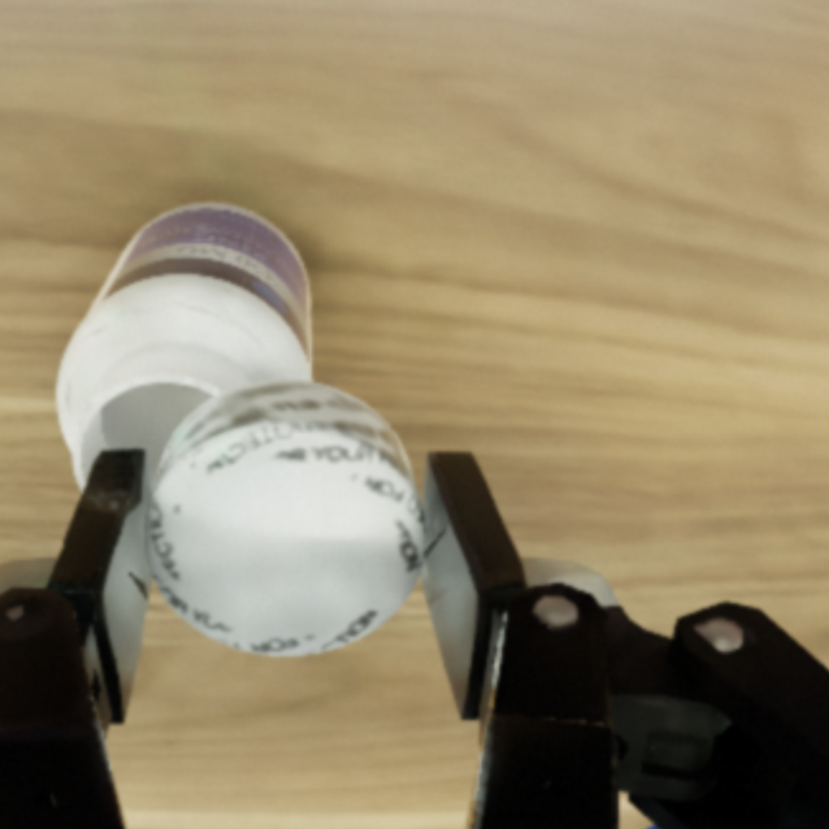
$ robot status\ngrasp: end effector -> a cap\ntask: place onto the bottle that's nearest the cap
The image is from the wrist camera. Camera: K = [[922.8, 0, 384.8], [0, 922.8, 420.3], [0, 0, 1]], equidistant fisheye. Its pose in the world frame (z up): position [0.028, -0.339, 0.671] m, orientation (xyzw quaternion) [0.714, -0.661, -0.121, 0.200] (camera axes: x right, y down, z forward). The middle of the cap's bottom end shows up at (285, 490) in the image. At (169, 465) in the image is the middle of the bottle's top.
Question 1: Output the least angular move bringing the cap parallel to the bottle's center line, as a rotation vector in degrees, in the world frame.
[-1, 0, 0]

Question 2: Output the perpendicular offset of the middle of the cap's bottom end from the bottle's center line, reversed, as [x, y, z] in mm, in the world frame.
[1.8, 18.2, 0.0]

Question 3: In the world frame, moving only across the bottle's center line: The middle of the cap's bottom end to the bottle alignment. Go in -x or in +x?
+x

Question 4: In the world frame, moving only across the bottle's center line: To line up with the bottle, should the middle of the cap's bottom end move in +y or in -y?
+y
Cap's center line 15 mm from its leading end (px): (286, 545)
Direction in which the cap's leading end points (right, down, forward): [-0.10, -0.45, 0.89]
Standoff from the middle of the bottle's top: 2.9 mm
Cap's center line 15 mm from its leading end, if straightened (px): (285, 545)
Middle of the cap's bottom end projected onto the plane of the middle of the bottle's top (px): (285, 480)
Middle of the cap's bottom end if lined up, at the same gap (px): (167, 474)
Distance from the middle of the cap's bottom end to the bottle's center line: 18.3 mm
